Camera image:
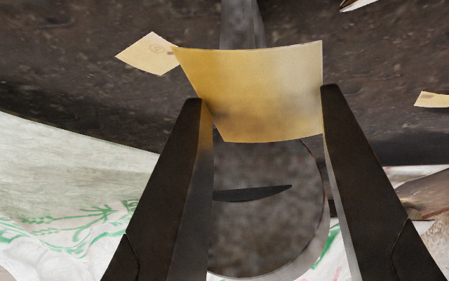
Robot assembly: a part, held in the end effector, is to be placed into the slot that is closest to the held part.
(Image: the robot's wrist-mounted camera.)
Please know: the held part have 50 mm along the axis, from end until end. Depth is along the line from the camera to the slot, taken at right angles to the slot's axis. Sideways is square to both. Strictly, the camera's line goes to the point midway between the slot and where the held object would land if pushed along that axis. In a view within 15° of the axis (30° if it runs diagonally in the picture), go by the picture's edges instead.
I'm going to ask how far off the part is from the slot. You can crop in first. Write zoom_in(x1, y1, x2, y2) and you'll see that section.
zoom_in(130, 0, 410, 280)
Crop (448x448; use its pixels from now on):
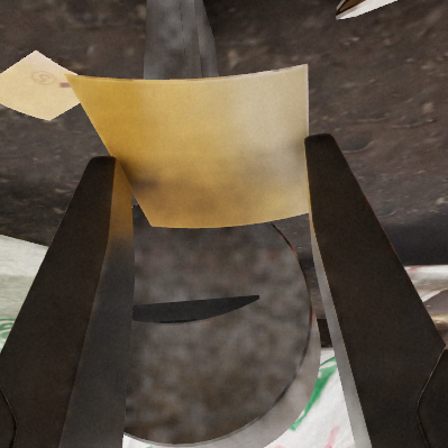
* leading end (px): (230, 223)
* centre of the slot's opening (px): (179, 312)
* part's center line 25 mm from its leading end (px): (203, 160)
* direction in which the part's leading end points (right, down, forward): [0.24, 0.37, 0.90]
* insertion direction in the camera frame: [0.24, 0.35, 0.91]
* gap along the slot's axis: 16.4 mm
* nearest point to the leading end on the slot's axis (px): (159, 288)
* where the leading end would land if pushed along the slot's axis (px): (243, 253)
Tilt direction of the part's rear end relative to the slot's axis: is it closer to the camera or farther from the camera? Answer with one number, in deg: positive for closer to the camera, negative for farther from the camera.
-1.4
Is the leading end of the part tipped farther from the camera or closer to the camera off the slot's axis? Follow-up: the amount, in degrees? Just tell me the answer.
1.4 degrees closer
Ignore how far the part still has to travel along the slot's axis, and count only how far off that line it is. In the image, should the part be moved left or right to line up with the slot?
Left
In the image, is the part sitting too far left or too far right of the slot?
Right
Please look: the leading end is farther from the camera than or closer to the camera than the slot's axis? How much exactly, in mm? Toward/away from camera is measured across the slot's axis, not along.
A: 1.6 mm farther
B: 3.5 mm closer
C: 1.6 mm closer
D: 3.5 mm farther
D
